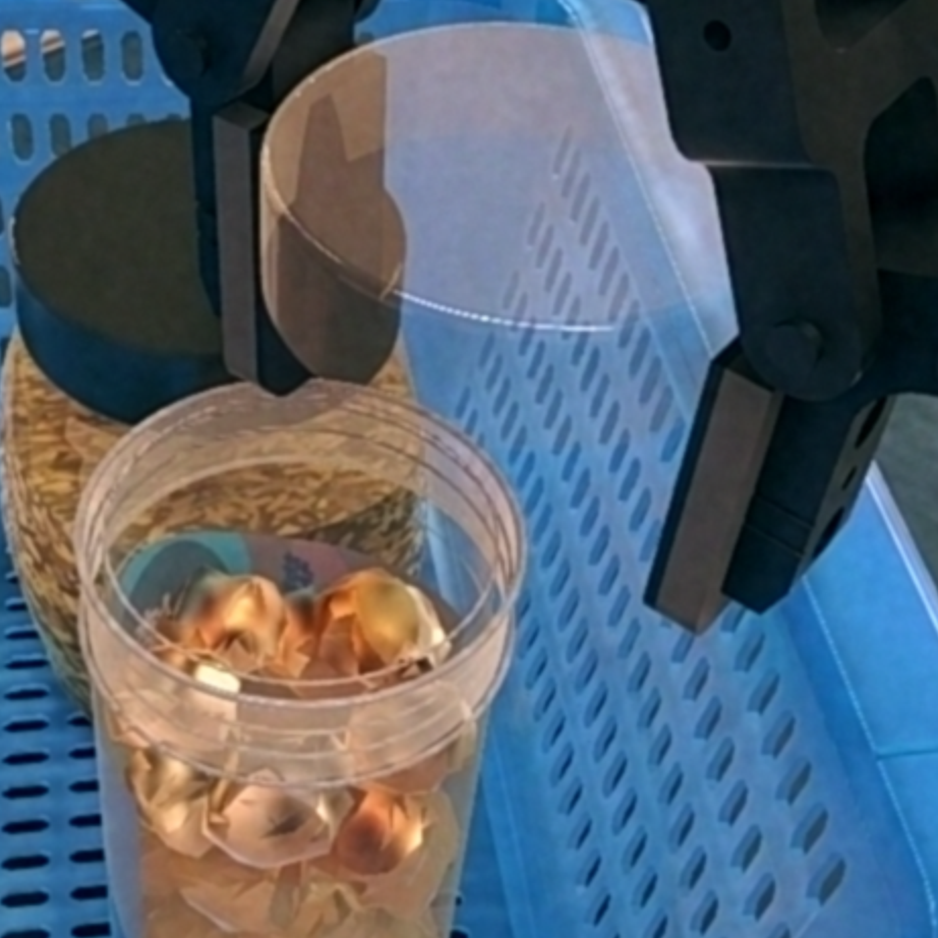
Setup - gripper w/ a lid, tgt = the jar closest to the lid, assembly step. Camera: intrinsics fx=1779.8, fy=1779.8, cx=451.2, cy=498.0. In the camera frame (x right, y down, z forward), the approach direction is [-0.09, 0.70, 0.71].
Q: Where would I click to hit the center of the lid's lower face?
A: (519, 275)

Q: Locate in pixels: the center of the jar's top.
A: (303, 527)

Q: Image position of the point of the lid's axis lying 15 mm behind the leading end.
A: (532, 156)

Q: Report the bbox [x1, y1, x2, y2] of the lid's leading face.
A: [262, 132, 774, 450]

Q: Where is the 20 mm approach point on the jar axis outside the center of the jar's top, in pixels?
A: (309, 406)

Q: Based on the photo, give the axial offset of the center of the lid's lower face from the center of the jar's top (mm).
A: 40.4 mm

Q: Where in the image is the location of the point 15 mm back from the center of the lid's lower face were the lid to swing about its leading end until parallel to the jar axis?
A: (537, 158)

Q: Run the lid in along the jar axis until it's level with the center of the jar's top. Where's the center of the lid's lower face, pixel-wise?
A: (479, 534)

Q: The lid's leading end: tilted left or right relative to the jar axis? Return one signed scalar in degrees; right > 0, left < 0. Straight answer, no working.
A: +2

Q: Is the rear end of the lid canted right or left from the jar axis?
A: left

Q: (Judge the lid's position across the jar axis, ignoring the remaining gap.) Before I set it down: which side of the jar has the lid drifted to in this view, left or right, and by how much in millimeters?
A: Right, 21.5 millimeters

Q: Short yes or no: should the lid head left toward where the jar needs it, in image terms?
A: Yes

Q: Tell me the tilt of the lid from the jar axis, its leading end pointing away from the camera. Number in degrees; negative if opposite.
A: -1

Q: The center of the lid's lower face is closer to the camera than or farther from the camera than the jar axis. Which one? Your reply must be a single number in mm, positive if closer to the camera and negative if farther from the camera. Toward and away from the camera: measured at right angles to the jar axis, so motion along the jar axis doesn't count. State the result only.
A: -1.7

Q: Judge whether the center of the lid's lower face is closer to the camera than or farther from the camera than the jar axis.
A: farther
